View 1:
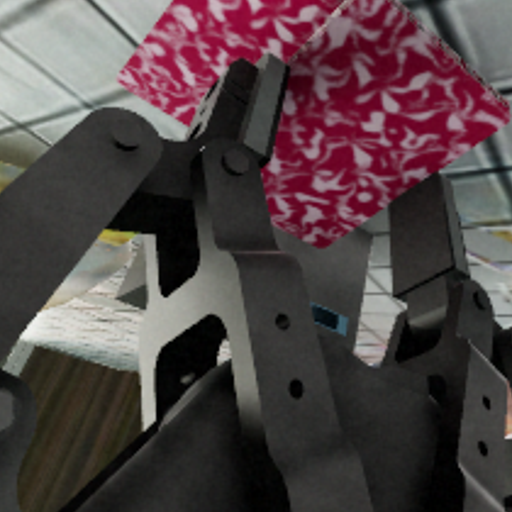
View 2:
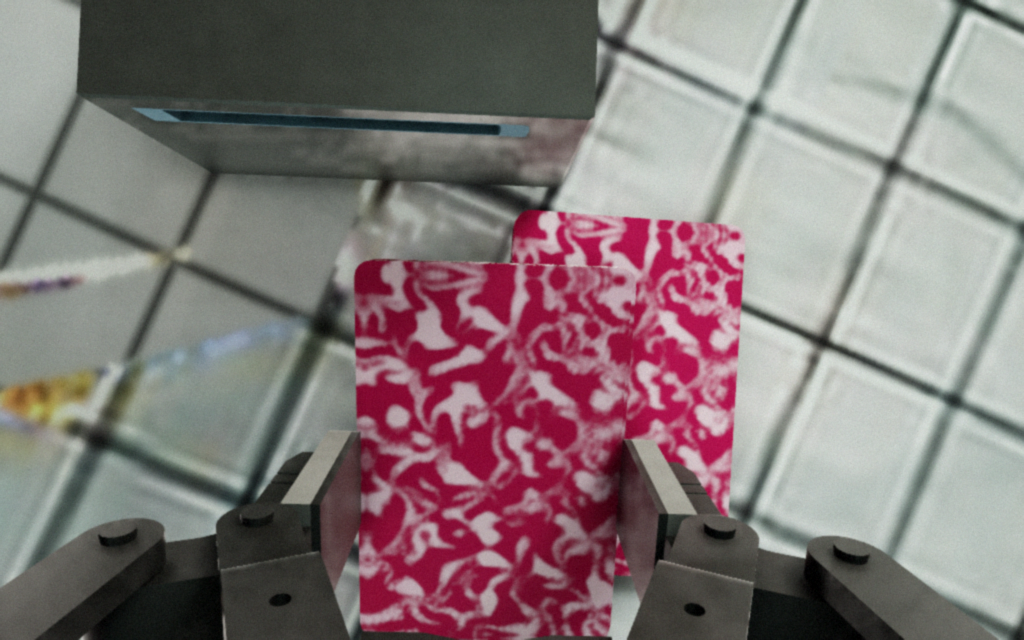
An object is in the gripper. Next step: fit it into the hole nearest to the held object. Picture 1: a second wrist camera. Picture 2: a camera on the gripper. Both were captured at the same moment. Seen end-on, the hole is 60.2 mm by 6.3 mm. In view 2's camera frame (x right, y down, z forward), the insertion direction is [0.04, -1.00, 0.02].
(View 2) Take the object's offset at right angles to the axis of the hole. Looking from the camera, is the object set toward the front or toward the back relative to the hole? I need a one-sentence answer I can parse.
It is set toward the back.
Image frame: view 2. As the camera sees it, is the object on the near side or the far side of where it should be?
the far side
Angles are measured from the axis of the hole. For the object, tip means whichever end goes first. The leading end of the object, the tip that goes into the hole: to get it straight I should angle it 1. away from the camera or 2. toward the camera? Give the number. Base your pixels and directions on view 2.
1
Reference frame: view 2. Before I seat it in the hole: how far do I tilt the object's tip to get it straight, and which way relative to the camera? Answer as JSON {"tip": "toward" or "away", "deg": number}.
{"tip": "away", "deg": 14}
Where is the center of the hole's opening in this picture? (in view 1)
(281, 298)
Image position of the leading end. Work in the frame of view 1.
(258, 213)
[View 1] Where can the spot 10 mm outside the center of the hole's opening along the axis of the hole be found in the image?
(295, 294)
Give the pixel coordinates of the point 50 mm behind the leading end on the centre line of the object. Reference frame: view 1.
(351, 135)
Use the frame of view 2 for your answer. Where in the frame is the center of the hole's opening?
(336, 122)
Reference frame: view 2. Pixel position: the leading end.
(497, 261)
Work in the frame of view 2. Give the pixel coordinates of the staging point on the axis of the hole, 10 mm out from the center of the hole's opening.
(334, 177)
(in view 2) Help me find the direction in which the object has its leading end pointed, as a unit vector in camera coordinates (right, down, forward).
[0.04, -0.98, -0.22]
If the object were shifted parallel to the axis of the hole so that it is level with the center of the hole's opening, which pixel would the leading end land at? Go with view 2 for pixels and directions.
(501, 154)
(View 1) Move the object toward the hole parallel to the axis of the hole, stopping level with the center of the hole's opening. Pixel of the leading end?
(229, 228)
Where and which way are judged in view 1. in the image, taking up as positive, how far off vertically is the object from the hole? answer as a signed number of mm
+32.6 mm
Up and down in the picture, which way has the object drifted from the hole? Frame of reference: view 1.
Up
